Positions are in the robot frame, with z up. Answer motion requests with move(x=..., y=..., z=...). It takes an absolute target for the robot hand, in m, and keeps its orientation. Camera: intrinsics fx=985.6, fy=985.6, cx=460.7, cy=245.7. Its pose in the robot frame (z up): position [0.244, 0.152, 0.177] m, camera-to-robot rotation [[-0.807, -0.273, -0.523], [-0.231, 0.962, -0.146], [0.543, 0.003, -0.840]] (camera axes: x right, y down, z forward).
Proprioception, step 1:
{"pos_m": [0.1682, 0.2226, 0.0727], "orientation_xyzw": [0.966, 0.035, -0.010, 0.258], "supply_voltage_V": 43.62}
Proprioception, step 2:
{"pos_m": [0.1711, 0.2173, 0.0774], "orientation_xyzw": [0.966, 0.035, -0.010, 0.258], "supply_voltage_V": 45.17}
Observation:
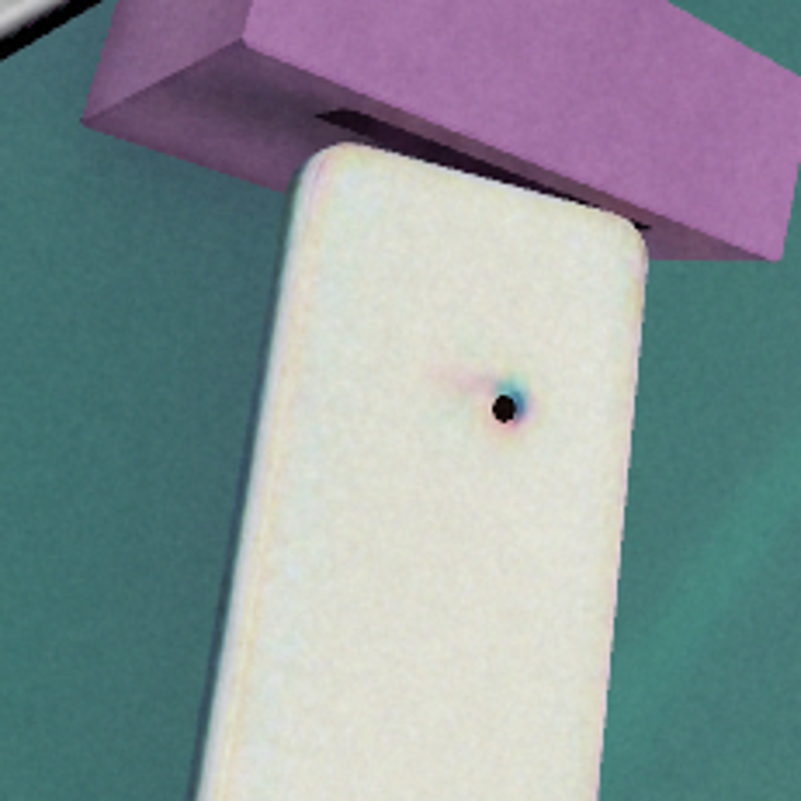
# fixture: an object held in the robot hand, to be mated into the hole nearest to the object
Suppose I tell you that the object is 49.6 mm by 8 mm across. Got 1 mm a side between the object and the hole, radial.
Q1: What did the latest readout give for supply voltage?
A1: 45.17 V
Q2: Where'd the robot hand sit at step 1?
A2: [0.1682, 0.2226, 0.0727]
